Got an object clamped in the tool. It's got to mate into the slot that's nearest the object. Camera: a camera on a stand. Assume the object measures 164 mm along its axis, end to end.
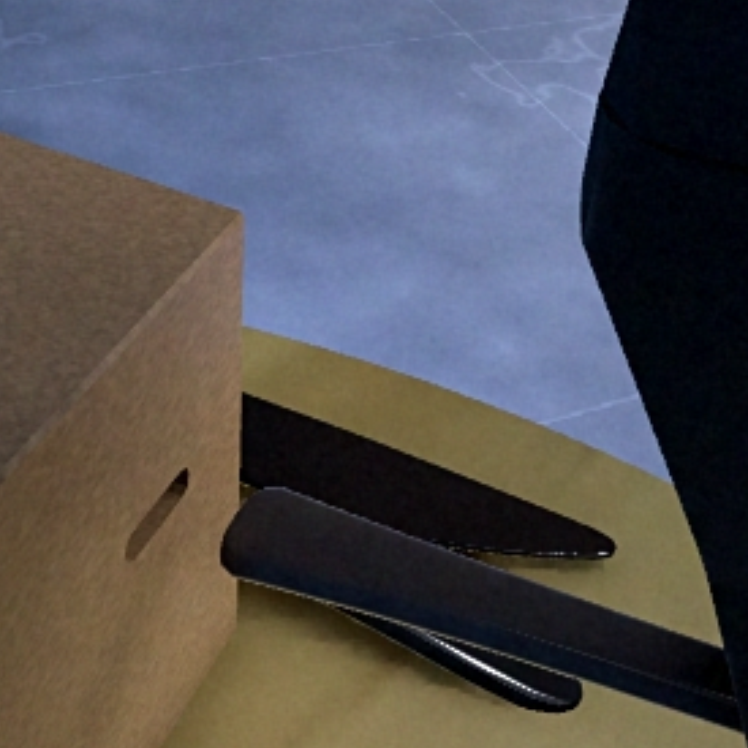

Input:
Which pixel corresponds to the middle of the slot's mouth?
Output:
(158, 514)
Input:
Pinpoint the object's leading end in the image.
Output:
(237, 524)
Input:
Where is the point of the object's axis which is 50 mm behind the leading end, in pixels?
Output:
(655, 666)
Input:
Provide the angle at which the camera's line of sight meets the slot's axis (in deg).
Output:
69°
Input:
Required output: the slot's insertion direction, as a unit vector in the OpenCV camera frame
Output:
[-0.93, -0.34, 0.16]
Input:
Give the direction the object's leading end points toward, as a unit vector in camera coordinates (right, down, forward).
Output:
[-0.93, -0.31, 0.19]
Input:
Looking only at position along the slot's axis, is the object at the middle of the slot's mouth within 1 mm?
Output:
No
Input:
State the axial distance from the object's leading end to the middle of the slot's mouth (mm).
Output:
8.6 mm
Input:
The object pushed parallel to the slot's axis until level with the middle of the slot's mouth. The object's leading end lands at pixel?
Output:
(170, 499)
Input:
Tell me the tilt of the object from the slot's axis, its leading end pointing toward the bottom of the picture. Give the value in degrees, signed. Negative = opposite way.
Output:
2
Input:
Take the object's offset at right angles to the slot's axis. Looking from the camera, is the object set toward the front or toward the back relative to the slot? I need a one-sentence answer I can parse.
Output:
It is set toward the back.
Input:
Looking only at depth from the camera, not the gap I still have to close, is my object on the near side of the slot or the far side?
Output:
It's on the far side.
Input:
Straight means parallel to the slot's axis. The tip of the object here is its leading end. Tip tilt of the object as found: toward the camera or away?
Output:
As found, the tip is tilted 2° away from the camera.
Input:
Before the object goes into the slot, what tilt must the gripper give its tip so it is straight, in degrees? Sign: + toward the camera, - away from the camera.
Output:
+2°
